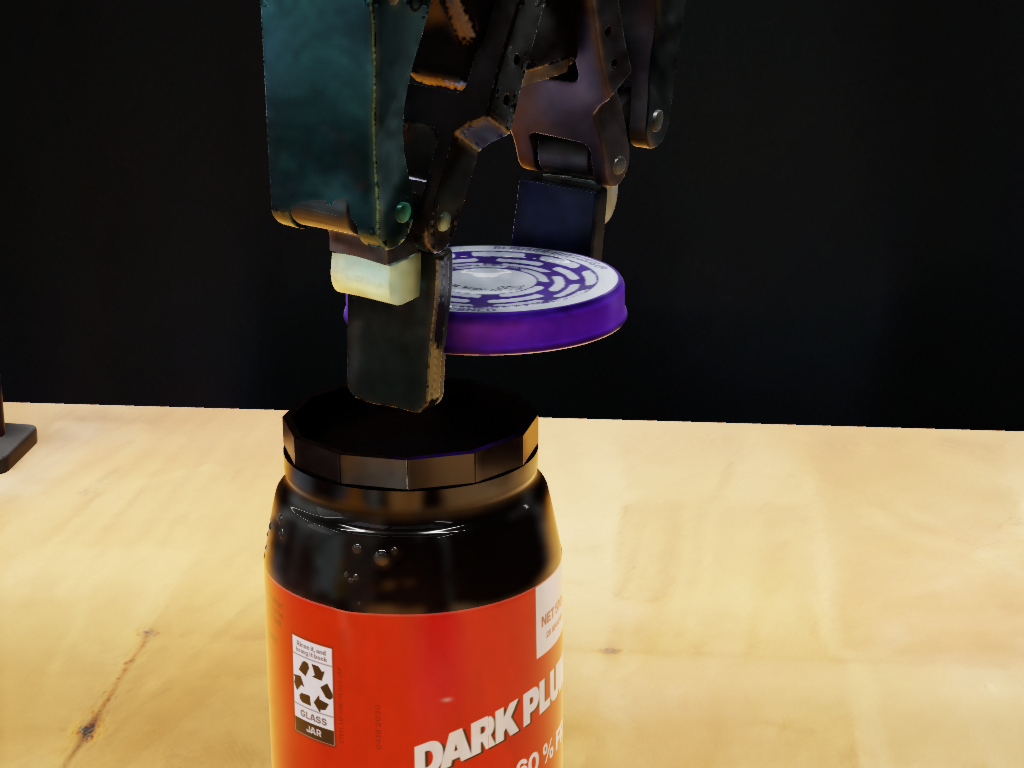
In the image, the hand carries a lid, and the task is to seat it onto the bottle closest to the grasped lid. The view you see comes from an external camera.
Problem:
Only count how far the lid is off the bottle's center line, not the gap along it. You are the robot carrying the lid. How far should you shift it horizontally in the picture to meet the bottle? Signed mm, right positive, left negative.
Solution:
-17.6 mm
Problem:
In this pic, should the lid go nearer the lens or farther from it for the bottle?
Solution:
Nearer
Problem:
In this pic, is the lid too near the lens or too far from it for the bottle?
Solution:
Too far
